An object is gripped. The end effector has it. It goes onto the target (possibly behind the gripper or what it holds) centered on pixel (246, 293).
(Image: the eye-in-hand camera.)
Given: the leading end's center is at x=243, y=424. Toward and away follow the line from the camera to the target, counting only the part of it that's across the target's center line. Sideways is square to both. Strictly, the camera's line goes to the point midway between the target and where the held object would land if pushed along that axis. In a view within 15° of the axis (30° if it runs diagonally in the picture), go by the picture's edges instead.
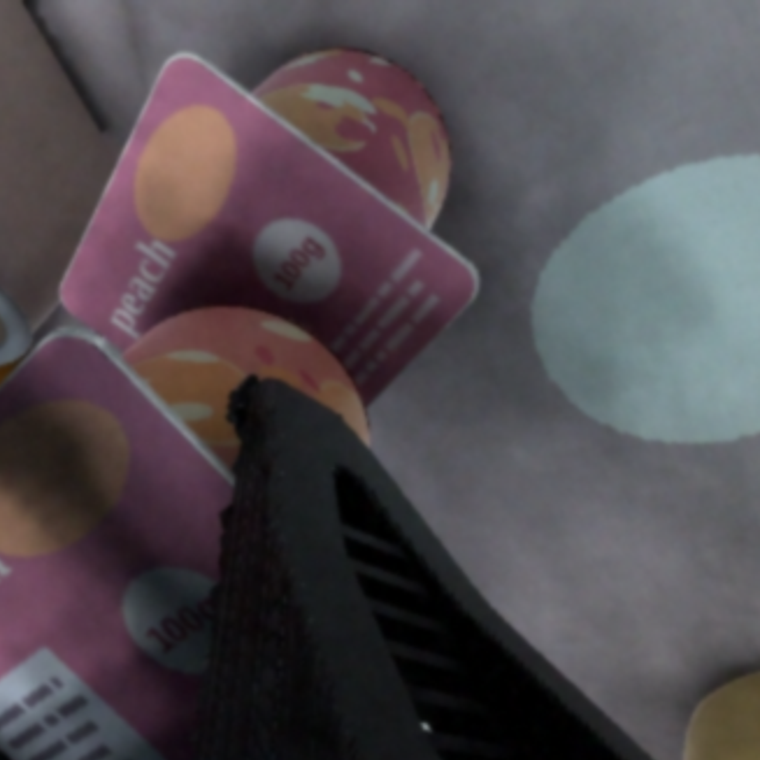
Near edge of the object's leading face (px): x=312, y=328
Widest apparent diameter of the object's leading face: 255 px
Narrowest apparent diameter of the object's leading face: 218 px
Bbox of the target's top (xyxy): [49, 36, 493, 479]
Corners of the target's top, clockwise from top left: x=175, y=36, x=493, y=284, x=297, y=479, x=49, y=299
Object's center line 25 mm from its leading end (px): x=200, y=490
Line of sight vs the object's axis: 31°
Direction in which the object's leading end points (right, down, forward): [0.27, -0.47, 0.84]
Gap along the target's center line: 0.0123 m
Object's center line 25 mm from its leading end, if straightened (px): x=188, y=513
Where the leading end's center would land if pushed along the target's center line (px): x=267, y=386
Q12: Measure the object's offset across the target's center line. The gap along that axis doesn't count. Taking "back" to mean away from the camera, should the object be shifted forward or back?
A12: forward
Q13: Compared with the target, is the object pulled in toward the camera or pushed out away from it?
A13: Pushed out
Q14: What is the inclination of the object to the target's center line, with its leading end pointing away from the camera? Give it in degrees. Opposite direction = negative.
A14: 14
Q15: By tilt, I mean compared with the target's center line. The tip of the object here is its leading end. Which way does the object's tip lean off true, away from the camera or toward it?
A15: Away
